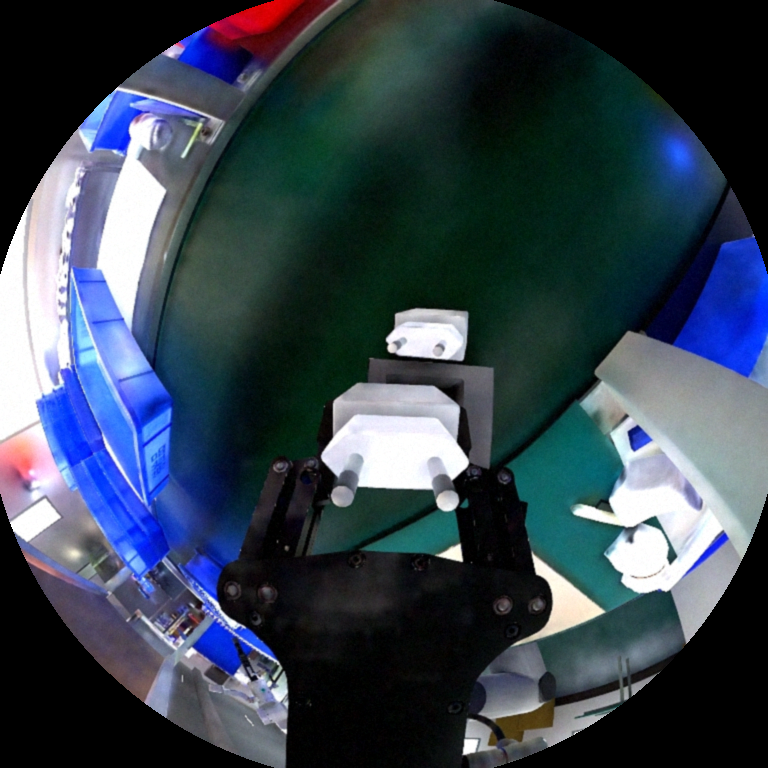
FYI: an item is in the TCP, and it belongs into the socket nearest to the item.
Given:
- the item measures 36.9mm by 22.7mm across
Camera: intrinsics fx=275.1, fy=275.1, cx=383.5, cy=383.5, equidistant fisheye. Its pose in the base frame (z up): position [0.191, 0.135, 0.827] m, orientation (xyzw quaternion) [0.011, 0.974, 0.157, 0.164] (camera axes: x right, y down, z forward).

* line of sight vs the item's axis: 11°
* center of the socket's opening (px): [424, 401]

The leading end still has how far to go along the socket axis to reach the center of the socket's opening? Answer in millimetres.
Unclear when looking along the axis: probably 0 to 10 mm. A look from the side would settle it.

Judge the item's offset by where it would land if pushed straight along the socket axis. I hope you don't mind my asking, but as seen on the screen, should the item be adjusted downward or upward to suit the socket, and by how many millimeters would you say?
Upward, 3.7 mm

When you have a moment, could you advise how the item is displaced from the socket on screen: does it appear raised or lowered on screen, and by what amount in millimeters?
Lowered, 3.7 mm

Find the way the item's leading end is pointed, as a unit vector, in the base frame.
[0.29, 0.21, -0.93]

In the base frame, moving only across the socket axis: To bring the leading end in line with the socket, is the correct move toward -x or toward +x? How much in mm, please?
-x, 13.7 mm
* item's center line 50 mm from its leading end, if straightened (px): [396, 398]

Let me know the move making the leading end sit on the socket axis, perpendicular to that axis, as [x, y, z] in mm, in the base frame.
[-13.7, -2.4, -5.8]

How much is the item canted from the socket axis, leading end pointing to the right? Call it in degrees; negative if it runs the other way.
0

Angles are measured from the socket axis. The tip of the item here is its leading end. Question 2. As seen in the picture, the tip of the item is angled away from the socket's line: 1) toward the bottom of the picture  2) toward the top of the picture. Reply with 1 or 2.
2

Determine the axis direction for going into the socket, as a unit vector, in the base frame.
[0.28, 0.44, -0.85]
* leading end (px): [395, 408]

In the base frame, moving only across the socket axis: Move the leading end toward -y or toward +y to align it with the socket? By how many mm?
-y, 2.4 mm
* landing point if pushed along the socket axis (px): [394, 409]

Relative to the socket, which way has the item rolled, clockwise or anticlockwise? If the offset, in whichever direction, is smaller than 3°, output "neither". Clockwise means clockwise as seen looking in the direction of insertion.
neither
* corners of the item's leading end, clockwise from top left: [356, 382], [435, 385], [432, 433], [355, 429]
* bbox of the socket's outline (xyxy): [382, 373, 464, 429]
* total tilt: 14°
